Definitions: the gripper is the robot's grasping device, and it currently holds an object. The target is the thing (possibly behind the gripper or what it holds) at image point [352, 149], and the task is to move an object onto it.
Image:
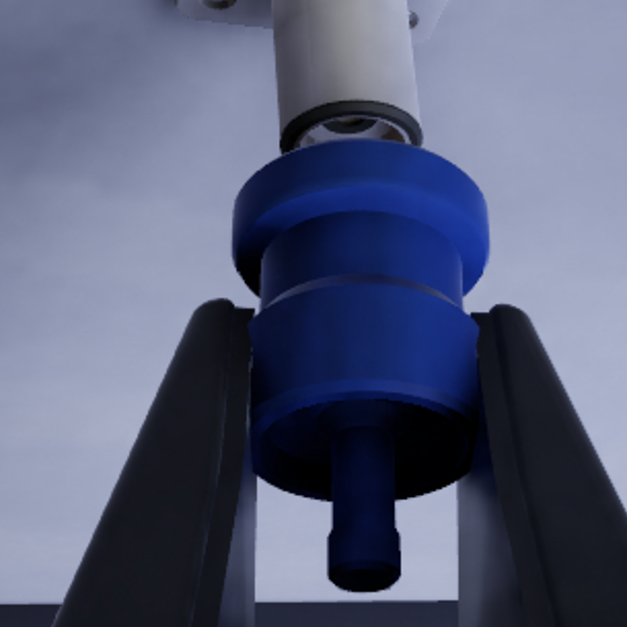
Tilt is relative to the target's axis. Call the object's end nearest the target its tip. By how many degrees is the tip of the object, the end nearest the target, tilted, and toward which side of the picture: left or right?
4° to the right
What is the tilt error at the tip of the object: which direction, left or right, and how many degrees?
Right, 4°
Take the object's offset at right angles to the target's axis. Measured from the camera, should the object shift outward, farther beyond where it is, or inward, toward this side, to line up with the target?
Outward
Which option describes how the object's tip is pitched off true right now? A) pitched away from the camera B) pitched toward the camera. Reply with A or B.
A
